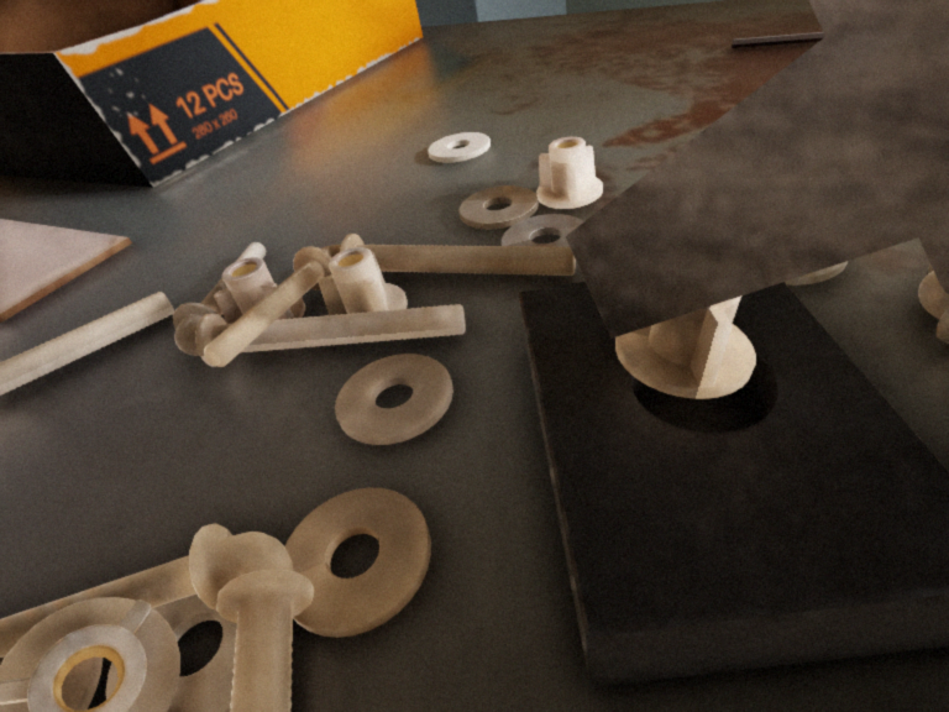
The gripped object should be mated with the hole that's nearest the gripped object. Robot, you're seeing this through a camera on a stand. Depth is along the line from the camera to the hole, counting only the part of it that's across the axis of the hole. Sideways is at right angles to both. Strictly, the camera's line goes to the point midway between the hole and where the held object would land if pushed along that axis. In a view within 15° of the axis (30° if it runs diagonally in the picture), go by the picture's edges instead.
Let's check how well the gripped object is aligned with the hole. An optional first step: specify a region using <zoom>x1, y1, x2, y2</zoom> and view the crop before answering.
<zoom>510, 230, 830, 550</zoom>
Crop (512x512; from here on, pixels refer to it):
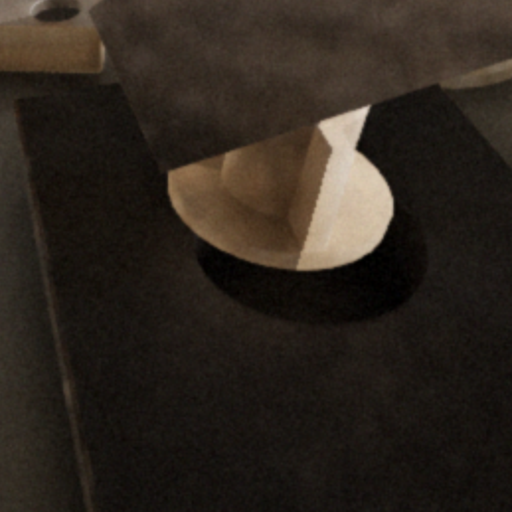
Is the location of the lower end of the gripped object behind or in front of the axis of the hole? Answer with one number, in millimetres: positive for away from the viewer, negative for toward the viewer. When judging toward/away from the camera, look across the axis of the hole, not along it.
+2.3
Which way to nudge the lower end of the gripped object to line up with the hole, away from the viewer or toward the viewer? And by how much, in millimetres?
2.3 mm toward
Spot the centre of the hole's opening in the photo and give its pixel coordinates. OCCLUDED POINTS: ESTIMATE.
(306, 241)
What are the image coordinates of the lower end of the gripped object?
(274, 197)
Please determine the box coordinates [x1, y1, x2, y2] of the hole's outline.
[193, 172, 428, 324]
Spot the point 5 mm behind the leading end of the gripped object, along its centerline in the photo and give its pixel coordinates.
(284, 162)
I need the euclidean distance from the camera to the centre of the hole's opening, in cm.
10.9 cm
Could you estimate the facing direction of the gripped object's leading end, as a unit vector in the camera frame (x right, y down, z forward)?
[0.02, 0.75, 0.66]
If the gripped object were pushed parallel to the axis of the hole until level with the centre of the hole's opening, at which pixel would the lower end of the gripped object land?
(271, 223)
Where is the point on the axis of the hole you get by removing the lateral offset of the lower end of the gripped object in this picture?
(309, 215)
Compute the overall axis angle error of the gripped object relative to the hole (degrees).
8.2
